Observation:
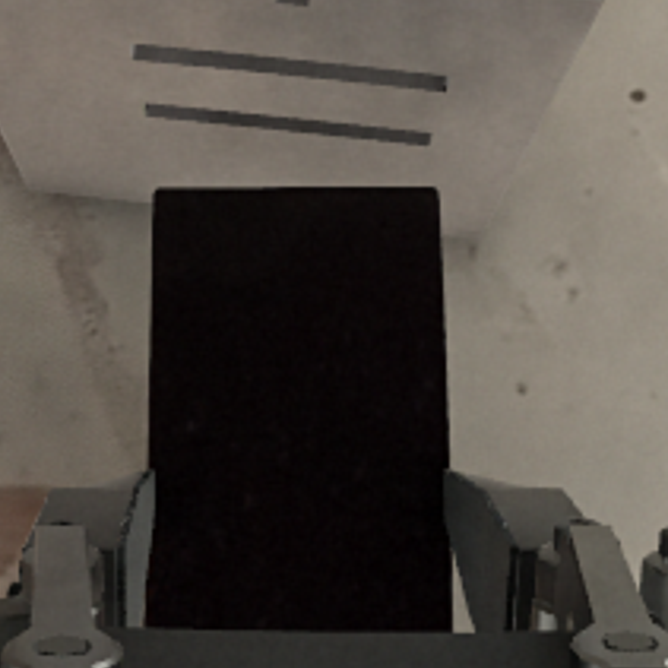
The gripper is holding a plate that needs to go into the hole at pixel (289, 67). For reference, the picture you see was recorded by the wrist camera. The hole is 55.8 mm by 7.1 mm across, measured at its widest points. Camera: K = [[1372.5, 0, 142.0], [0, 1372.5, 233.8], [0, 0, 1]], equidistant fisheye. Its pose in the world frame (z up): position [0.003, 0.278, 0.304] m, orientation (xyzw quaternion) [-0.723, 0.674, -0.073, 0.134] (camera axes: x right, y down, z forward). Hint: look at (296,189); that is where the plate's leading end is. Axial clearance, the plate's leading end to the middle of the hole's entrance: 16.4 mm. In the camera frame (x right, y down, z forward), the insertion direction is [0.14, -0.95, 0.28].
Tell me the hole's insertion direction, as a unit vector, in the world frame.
[1.00, -0.06, 0.00]
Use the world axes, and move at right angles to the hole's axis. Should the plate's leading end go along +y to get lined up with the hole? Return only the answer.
yes
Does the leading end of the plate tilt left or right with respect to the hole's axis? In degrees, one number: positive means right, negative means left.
-7
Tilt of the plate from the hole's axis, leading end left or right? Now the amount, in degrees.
left, 7°
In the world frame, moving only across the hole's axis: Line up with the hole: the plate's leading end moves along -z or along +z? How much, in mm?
+z, 16.3 mm
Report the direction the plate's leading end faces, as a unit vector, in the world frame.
[1.00, 0.06, -0.02]
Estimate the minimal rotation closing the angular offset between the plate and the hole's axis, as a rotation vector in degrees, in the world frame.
[0, -1, -7]
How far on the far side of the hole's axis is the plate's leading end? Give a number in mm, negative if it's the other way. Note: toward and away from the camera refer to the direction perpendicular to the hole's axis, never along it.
16.3
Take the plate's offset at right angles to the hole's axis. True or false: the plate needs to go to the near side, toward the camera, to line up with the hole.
True
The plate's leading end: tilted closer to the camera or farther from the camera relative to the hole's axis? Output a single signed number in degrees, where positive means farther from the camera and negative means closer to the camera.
1
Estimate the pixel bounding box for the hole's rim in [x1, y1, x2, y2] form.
[128, 43, 452, 92]
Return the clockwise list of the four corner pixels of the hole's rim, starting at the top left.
(128,43), (452,76), (446,92), (131,60)
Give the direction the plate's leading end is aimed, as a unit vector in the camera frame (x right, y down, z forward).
[0.02, -0.95, 0.31]
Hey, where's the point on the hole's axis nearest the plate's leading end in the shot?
(279,155)
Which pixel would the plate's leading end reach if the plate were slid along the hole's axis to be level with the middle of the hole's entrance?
(305,105)
